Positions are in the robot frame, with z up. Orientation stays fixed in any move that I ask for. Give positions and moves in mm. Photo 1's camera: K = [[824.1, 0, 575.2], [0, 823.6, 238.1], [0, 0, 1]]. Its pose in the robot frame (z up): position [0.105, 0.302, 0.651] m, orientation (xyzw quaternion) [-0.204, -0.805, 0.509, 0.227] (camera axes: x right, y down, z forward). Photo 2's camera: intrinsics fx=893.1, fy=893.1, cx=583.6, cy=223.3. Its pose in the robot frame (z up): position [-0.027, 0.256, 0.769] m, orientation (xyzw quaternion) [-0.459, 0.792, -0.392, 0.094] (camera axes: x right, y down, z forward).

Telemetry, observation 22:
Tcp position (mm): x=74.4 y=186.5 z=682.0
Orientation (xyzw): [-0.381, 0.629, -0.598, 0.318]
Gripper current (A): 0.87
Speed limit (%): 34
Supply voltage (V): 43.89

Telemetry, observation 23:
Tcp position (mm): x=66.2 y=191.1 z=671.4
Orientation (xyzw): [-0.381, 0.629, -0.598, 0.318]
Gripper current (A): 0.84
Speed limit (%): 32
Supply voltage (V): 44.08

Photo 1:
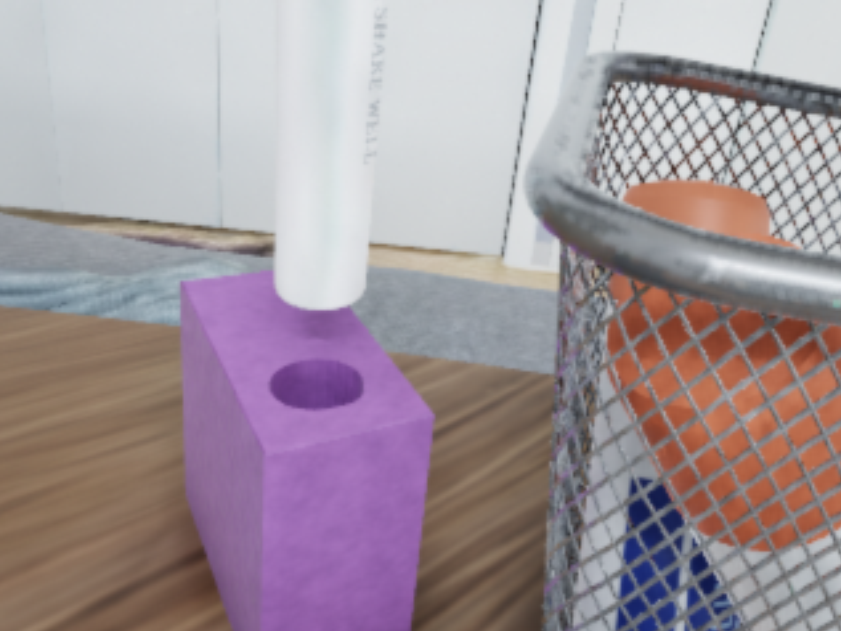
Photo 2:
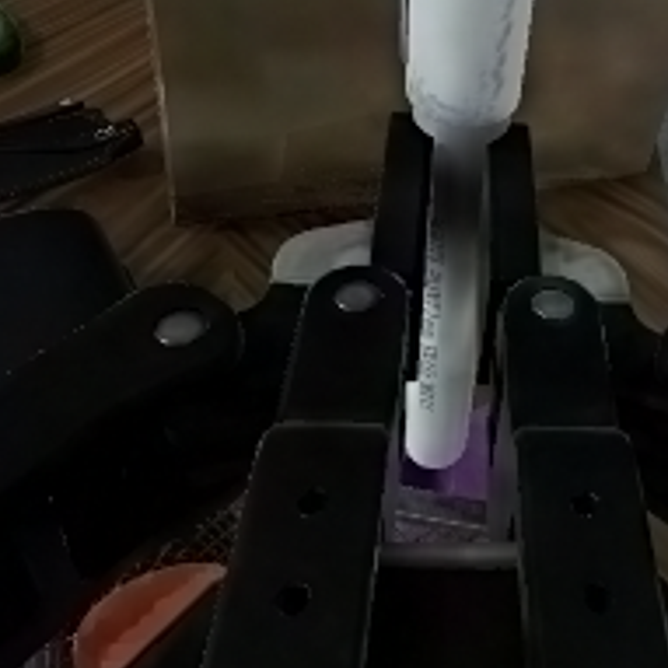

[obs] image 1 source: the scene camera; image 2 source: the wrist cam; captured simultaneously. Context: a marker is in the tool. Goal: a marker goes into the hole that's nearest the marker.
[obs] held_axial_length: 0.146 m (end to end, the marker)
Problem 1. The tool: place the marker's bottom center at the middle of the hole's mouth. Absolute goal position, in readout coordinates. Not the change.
x=66.5 y=192.8 z=654.9

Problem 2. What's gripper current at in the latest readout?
0.84 A
